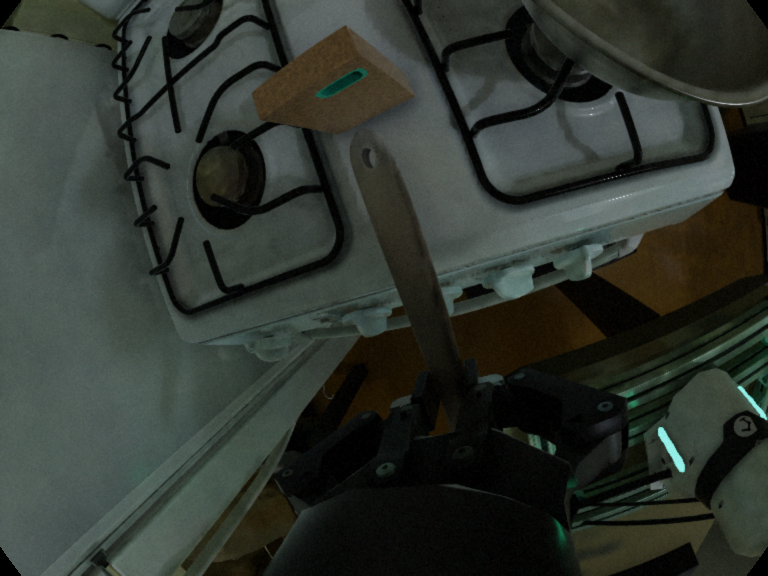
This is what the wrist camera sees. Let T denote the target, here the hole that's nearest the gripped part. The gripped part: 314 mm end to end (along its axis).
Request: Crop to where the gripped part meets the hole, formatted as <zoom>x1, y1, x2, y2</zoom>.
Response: <zoom>200, 10, 500, 310</zoom>
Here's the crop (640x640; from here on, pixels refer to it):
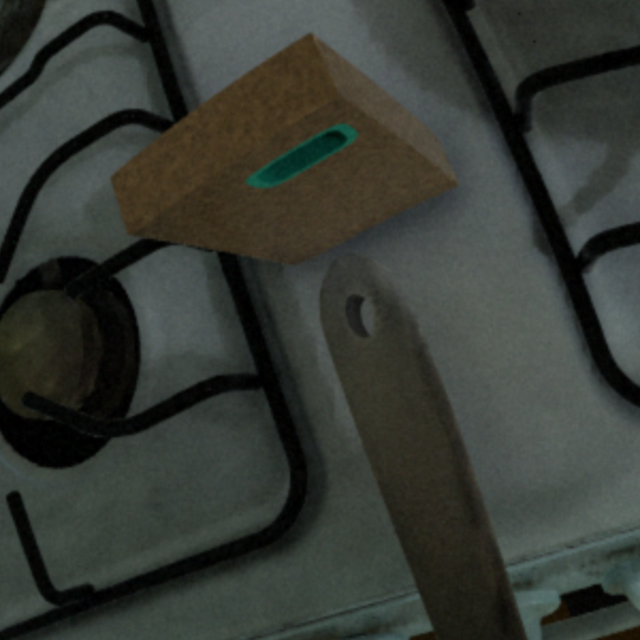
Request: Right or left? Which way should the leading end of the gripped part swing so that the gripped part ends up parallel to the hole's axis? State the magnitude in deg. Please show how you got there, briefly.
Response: Leading end at (344, 259)
50 mm back along its center line: (413, 446)
If it were straight, that would be at (415, 445)
The difference has a component of 1.7 px left
At about 4.18 px/mm, that's 1.7 / 4.18 = 0.4 mm
Its rear end leans asin(0.4 / 50) = 0° that way
=> 0°
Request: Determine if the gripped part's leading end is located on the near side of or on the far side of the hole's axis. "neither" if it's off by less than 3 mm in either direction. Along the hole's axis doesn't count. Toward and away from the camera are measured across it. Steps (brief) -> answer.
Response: Leading end at (344, 259), hole at (302, 157)
Gap along the axis ≈ 28.7 mm
Pushed straight in, it lands at (307, 165)
Its miss has a component of 8.6 px to the far side
Scale that way ≈ 1.72 px/mm
Offset = 8.6 / 1.72 = 5.0 mm
=> far side
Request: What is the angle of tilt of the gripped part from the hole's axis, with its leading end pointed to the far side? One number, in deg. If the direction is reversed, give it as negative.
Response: +1
